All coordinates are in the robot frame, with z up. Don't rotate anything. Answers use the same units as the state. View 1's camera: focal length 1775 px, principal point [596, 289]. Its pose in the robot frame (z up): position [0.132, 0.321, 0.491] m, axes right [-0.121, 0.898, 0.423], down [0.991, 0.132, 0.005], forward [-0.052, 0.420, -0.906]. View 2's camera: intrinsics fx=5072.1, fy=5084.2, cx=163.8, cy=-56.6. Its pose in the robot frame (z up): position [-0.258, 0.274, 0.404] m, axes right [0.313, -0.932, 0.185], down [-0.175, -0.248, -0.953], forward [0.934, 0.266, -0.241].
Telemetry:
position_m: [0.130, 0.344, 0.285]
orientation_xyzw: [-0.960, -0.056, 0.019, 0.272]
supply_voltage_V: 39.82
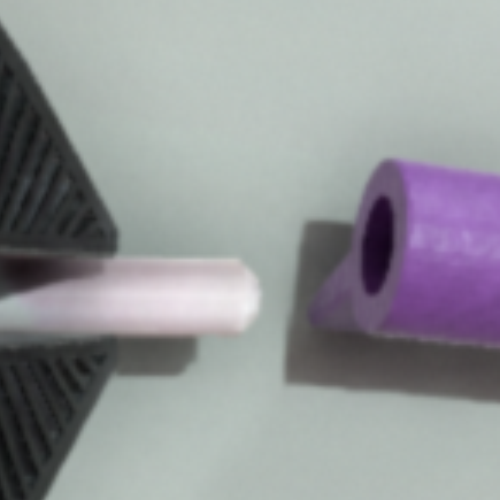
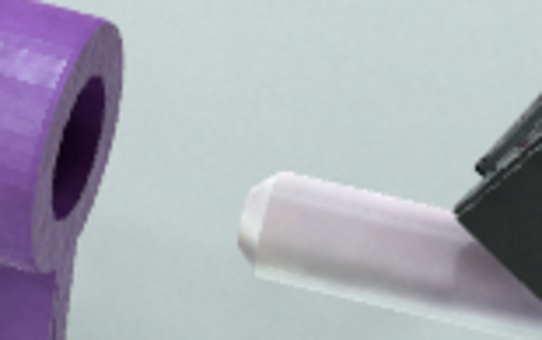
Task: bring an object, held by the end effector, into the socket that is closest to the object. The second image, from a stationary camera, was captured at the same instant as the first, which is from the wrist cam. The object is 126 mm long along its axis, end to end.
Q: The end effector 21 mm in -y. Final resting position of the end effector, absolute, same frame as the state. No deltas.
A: [0.130, 0.323, 0.285]
